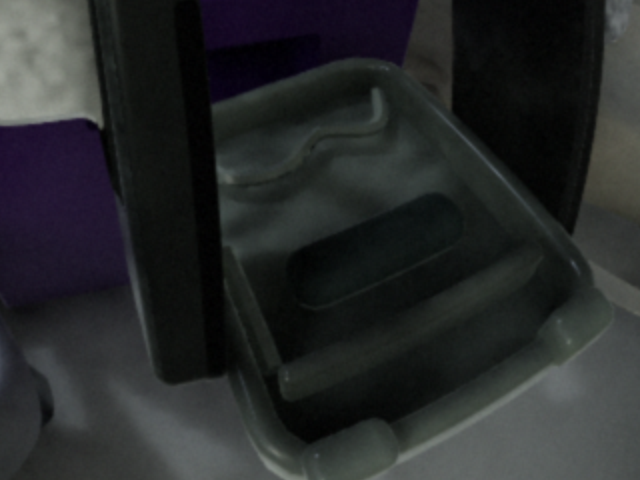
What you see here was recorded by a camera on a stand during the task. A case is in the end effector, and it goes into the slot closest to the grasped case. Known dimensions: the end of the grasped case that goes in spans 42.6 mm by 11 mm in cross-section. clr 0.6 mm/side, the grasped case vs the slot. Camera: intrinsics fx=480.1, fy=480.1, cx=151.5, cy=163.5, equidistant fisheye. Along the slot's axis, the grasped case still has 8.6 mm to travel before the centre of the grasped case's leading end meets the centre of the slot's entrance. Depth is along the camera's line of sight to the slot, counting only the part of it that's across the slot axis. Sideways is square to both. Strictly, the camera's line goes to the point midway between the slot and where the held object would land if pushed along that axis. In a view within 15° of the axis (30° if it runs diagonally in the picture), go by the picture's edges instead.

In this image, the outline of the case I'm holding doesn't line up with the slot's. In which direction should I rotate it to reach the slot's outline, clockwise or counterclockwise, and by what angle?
Clockwise, 11°.
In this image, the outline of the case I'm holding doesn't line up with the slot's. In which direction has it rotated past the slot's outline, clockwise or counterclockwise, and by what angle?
Counterclockwise, 11°.
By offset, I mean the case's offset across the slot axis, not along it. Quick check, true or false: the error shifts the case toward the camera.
False
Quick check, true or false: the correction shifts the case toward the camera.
True
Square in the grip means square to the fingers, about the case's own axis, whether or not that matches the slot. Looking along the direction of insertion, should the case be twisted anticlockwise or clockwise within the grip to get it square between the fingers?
clockwise
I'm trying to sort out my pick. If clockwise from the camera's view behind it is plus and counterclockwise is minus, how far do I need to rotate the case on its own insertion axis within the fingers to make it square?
11°
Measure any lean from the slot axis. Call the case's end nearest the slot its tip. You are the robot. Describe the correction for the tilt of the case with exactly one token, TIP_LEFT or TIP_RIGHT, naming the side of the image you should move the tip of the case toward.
TIP_RIGHT
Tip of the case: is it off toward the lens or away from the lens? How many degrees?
Away from the lens, 4°
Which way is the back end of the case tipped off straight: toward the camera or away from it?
The back end is tipped toward the camera.
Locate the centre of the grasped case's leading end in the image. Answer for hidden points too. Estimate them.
(268, 108)
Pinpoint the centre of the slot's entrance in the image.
(206, 80)
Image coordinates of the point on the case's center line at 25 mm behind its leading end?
(340, 213)
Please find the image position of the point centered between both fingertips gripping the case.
(364, 279)
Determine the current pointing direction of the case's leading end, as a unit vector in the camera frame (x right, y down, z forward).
[-0.20, -0.63, 0.75]
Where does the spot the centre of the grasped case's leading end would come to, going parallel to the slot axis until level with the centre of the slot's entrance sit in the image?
(250, 79)
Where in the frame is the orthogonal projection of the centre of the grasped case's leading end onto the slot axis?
(221, 110)
